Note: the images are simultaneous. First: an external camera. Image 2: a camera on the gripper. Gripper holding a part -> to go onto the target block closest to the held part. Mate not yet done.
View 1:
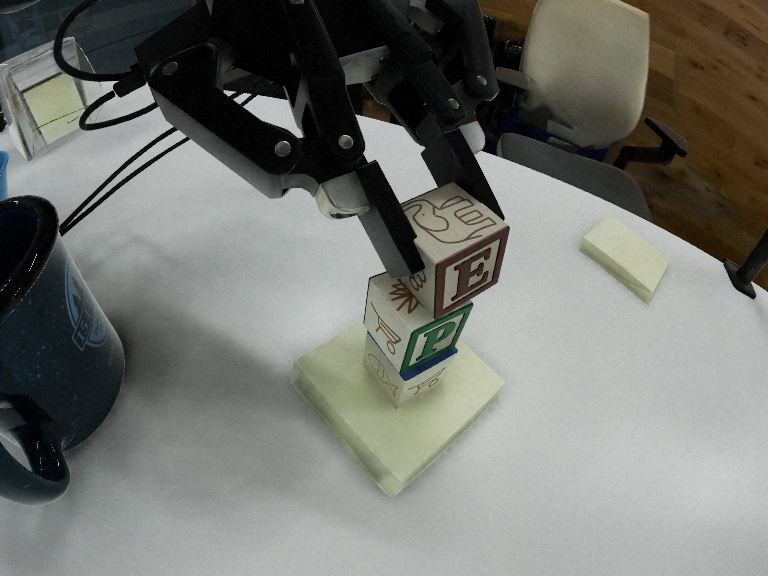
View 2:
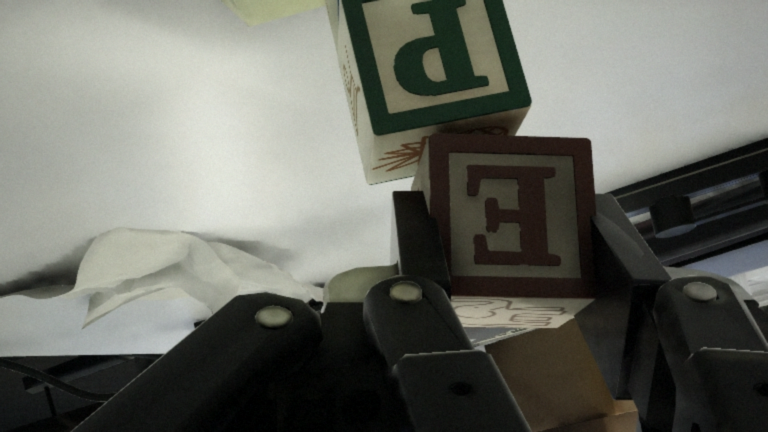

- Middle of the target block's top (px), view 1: (422, 290)
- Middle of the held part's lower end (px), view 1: (443, 275)
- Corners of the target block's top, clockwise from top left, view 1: (368, 277), (429, 255), (475, 303), (412, 333)
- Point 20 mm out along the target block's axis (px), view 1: (432, 250)
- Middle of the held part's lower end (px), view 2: (494, 163)
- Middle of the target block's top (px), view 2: (444, 148)
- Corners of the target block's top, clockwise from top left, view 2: (373, 135), (534, 104), (504, 159), (366, 187)
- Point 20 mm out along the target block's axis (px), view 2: (470, 246)
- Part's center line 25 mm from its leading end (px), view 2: (499, 290)
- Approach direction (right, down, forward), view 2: [-0.22, -0.94, 0.25]
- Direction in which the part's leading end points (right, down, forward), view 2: [0.00, -0.96, 0.30]
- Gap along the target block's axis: 0.48 cm
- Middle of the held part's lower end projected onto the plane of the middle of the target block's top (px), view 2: (488, 141)
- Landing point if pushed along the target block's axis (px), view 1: (441, 283)

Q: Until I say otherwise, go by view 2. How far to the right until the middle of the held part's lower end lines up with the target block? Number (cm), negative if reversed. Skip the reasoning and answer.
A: -0.85

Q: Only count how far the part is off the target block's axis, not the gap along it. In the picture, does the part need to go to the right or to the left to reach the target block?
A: It needs to go to the left.

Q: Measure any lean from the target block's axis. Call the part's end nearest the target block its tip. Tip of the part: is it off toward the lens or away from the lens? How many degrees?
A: Away from the lens, 4°

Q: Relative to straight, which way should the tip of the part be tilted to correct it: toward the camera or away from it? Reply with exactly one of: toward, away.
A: toward

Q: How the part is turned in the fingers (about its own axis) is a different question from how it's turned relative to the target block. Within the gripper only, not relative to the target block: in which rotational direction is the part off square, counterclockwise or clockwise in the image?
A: Clockwise

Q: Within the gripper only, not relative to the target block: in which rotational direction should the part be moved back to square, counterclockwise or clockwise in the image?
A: Counterclockwise

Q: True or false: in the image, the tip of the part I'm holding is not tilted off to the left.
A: True

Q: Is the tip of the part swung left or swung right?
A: It's swung right.

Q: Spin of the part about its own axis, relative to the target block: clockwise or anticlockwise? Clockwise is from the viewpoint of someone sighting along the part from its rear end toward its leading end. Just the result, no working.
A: Clockwise

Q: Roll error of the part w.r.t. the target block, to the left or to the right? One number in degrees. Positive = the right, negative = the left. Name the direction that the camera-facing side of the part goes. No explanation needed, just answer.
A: 2

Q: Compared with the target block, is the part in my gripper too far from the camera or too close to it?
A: It's too far from the camera.
